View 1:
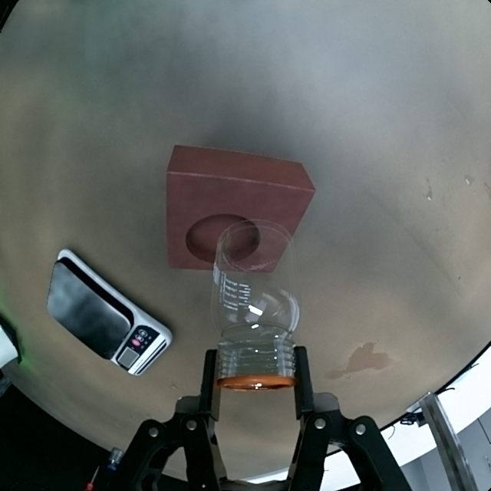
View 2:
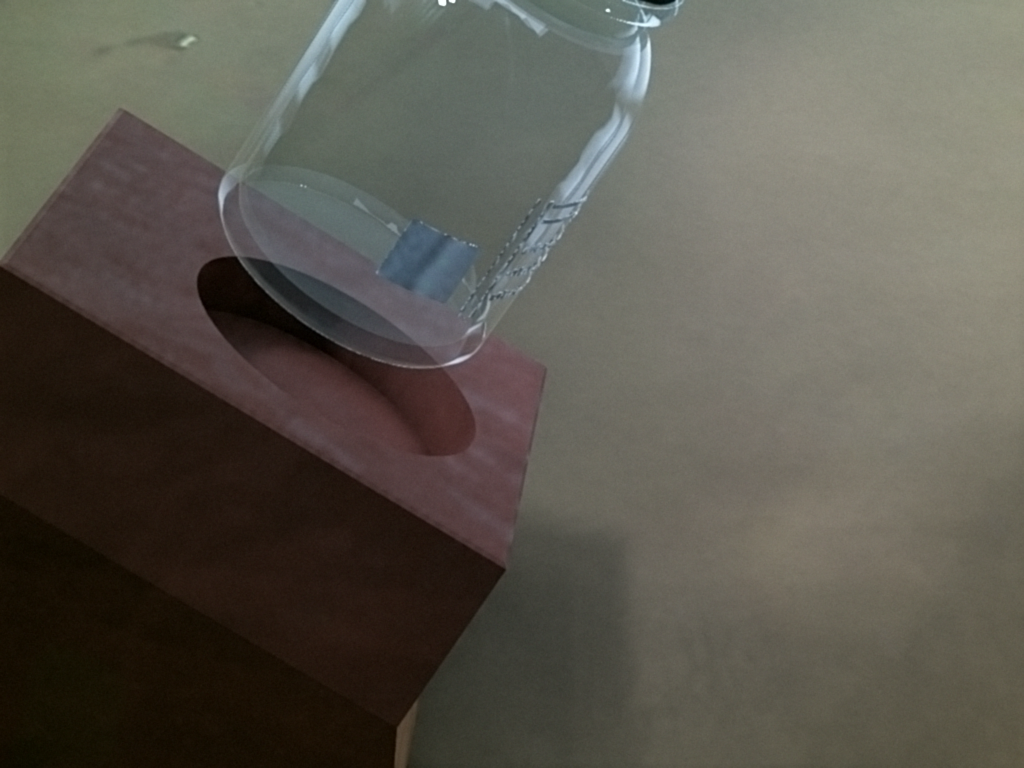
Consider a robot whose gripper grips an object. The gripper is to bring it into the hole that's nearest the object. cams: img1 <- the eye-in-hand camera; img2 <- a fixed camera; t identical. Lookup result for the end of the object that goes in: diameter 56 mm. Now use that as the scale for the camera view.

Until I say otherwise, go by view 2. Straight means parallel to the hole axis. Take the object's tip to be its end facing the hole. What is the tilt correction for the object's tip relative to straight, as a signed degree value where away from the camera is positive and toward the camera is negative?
-7°

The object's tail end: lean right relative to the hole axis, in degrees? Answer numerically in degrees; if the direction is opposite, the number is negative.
1

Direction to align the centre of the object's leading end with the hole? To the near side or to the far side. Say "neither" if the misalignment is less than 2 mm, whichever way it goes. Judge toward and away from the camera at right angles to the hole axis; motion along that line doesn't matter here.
near side

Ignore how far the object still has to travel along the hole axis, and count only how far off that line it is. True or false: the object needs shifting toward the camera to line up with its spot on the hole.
True

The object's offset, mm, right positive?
-6.9 mm
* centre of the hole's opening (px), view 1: (223, 241)
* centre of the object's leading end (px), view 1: (255, 244)
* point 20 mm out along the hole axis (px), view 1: (224, 263)
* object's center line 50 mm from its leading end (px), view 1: (256, 305)
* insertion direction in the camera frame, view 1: [-0.10, -0.76, 0.64]
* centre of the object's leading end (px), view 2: (344, 273)
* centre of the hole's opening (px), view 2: (338, 354)
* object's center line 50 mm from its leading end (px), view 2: (487, 61)
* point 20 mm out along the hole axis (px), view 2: (396, 263)
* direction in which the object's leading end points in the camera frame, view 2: [-0.53, 0.72, 0.45]
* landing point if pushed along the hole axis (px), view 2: (330, 295)
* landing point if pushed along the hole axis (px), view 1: (254, 239)
